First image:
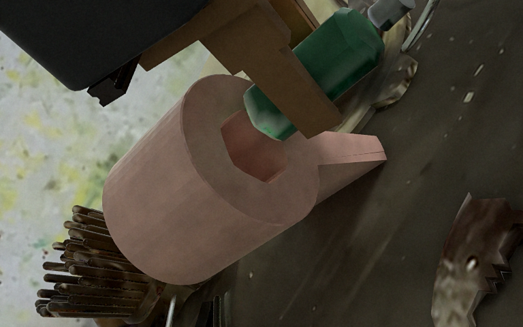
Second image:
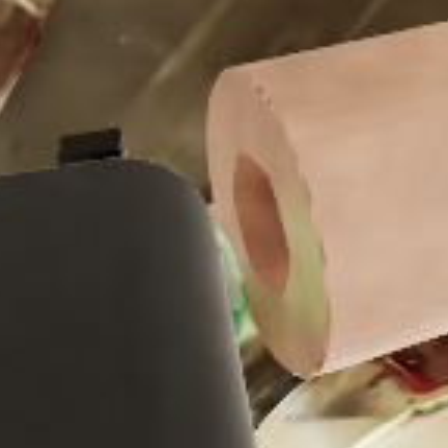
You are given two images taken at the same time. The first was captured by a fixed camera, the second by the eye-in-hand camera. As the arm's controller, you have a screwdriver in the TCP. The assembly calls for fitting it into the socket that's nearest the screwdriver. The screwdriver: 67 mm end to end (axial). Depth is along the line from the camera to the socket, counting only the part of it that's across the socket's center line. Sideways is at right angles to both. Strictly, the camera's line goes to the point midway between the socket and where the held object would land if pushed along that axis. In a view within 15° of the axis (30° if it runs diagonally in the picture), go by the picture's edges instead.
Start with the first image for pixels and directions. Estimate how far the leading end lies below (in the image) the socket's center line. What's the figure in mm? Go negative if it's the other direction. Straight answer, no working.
-5.9
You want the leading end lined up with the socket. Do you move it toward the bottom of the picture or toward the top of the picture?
down
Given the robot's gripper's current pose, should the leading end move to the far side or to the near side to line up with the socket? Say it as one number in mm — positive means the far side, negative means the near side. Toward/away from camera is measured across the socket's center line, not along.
-6.3
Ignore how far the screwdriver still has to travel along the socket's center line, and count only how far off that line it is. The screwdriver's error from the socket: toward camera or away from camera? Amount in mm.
Away from camera, 6.3 mm.
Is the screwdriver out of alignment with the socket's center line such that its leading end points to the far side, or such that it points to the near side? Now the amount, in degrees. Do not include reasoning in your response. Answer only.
near side, 5°
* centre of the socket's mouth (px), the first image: [255, 145]
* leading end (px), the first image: [263, 117]
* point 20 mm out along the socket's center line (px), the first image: [290, 117]
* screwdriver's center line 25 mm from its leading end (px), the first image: [311, 76]
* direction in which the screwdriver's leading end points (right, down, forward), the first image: [-0.64, 0.51, 0.57]
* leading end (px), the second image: [236, 274]
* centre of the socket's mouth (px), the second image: [259, 225]
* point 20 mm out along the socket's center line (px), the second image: [162, 249]
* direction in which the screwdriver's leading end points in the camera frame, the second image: [0.93, -0.23, 0.29]
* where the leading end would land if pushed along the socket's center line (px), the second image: [266, 266]
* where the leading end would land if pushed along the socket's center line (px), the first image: [253, 126]
